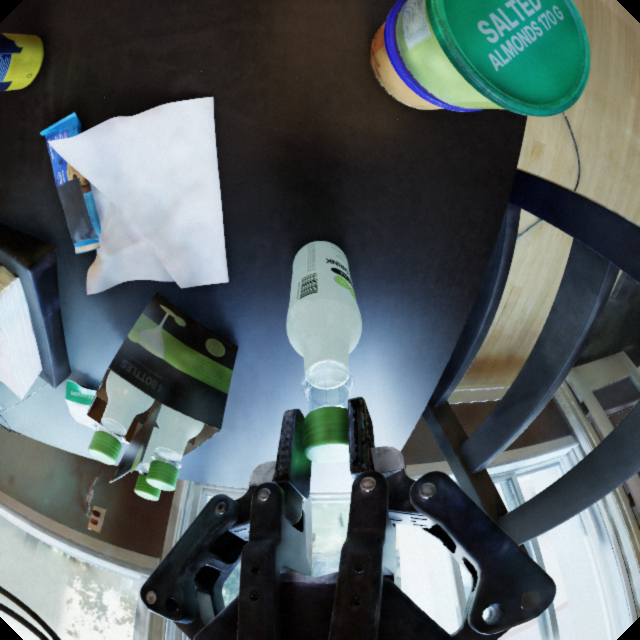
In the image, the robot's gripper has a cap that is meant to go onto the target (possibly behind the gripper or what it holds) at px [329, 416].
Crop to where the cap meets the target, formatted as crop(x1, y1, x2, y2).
crop(280, 370, 390, 480)
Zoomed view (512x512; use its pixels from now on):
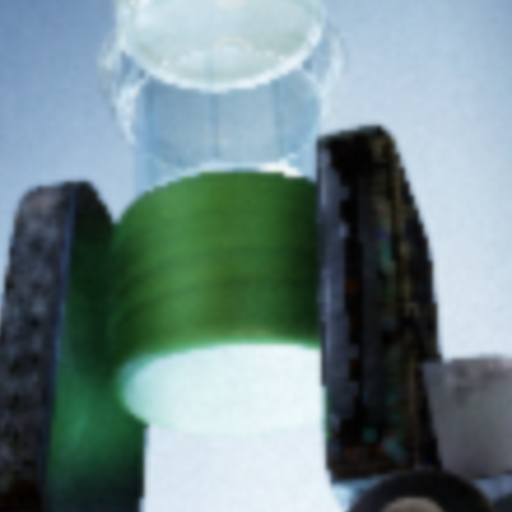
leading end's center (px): (237, 233)
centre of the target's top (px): (231, 217)
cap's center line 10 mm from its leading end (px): (240, 321)
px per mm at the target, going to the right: 9.7
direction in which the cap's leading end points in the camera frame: [-0.01, -0.65, 0.76]
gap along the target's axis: 3.7 mm
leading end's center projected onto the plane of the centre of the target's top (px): (235, 203)
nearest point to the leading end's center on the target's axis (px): (233, 247)
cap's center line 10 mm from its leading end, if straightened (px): (242, 318)
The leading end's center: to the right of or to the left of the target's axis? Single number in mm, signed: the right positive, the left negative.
0.4
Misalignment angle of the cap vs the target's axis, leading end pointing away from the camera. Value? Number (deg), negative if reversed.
-3.6
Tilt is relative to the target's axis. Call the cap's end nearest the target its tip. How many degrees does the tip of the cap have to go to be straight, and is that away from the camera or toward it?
3.6°, away from the camera
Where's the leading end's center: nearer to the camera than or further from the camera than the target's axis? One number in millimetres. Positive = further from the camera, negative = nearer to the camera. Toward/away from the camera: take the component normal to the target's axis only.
-2.4
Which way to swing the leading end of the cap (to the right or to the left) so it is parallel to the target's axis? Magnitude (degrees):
1.4° left
